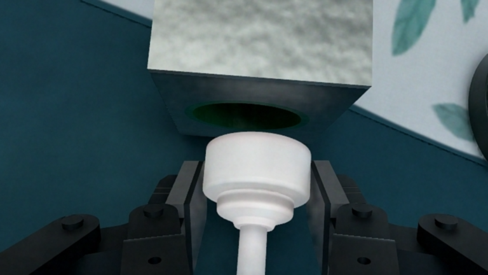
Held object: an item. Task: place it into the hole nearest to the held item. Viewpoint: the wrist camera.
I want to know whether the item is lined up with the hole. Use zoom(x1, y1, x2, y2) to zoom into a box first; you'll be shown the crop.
zoom(130, 5, 400, 275)
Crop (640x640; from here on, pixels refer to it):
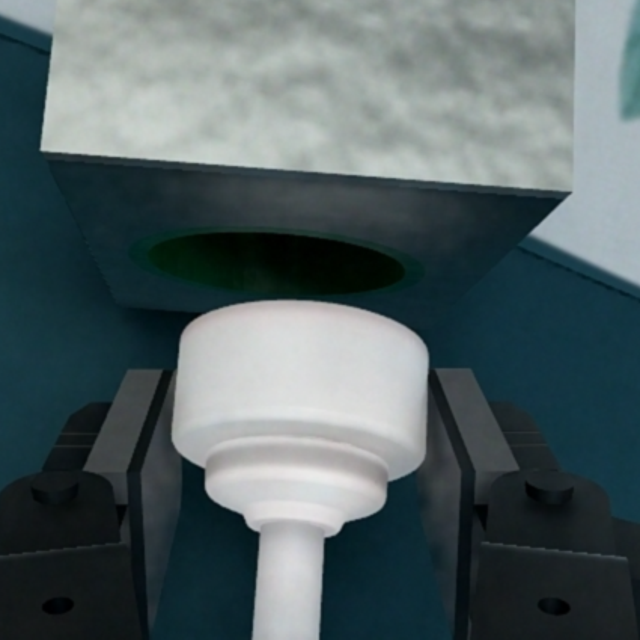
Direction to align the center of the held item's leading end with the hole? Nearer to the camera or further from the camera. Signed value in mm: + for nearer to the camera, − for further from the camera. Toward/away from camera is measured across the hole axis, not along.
-0.2
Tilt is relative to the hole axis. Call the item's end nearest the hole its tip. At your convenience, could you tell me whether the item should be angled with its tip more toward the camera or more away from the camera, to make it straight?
Toward
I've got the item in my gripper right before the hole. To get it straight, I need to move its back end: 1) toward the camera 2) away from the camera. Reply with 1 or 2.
2
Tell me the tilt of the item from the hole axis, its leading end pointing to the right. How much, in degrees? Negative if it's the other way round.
0.0
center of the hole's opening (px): (276, 267)
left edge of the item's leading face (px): (180, 341)
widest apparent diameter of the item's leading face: 248 px
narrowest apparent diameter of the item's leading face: 93 px
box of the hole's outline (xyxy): [148, 232, 404, 295]
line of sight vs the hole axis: 76.5 degrees
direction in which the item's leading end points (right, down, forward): [0.07, -0.91, 0.40]
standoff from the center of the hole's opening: 11.9 mm
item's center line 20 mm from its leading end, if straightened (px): (294, 492)
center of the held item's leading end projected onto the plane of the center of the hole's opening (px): (308, 268)
